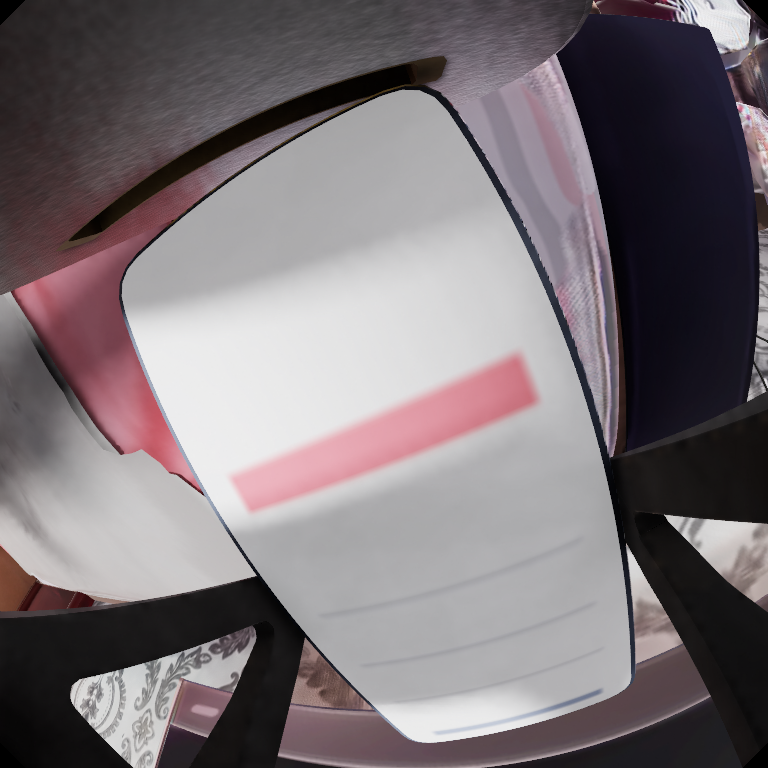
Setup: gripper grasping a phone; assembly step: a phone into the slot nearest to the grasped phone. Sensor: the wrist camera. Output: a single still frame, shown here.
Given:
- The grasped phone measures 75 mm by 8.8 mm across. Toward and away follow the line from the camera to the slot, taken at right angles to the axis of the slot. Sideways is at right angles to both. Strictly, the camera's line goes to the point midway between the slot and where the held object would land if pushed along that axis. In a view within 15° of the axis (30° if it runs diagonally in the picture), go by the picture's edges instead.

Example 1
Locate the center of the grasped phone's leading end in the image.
[247, 174]
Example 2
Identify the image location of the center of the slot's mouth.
[209, 151]
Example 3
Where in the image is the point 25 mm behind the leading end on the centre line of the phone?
[298, 287]
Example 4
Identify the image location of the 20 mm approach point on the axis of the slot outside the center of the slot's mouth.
[243, 244]
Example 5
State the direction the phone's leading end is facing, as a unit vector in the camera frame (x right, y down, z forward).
[-0.43, -0.90, -0.11]
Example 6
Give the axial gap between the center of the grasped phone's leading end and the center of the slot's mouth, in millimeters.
7.5
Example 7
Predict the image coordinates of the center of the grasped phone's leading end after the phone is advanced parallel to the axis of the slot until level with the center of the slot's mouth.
[236, 140]
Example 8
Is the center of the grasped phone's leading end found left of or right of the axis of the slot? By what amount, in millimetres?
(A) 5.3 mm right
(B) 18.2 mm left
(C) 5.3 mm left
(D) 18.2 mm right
A
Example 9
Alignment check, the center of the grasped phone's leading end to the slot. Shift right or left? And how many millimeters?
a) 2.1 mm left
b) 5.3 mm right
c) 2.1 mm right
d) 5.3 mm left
d
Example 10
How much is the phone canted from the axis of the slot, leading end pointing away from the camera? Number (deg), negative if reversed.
22
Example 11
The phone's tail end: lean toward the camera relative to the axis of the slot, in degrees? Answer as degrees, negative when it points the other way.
22
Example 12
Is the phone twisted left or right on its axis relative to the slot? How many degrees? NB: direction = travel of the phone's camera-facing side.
1° right
